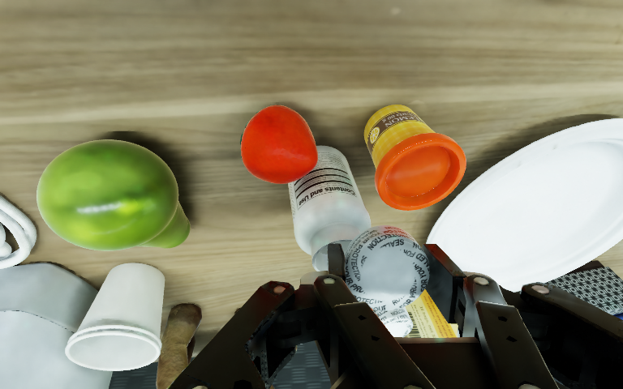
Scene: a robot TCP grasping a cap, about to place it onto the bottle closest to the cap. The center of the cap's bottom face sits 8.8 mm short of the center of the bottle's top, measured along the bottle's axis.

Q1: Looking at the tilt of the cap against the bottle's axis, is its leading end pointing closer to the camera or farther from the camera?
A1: farther

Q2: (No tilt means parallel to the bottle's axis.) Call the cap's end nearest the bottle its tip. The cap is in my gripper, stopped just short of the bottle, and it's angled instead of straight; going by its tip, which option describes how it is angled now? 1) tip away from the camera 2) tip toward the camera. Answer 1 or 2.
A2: 1

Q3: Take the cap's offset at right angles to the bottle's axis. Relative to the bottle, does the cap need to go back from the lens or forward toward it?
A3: Back from the lens, 1.6 mm.

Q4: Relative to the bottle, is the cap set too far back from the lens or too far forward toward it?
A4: Too far forward toward the lens, 1.6 mm.

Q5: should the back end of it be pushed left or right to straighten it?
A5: right

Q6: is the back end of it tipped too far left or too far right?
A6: left

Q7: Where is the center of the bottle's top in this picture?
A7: x=340, y=258

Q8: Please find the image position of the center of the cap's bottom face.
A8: x=382, y=258

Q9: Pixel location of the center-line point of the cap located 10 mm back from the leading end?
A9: x=385, y=268

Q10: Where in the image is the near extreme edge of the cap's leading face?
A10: x=372, y=225

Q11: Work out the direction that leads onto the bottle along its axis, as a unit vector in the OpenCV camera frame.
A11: [-0.14, -0.65, 0.75]

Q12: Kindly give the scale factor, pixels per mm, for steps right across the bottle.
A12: 1.8

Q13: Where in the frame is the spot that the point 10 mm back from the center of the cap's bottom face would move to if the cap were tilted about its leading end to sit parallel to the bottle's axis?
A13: x=388, y=275

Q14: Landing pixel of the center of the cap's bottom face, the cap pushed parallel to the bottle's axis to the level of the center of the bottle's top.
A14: x=377, y=245
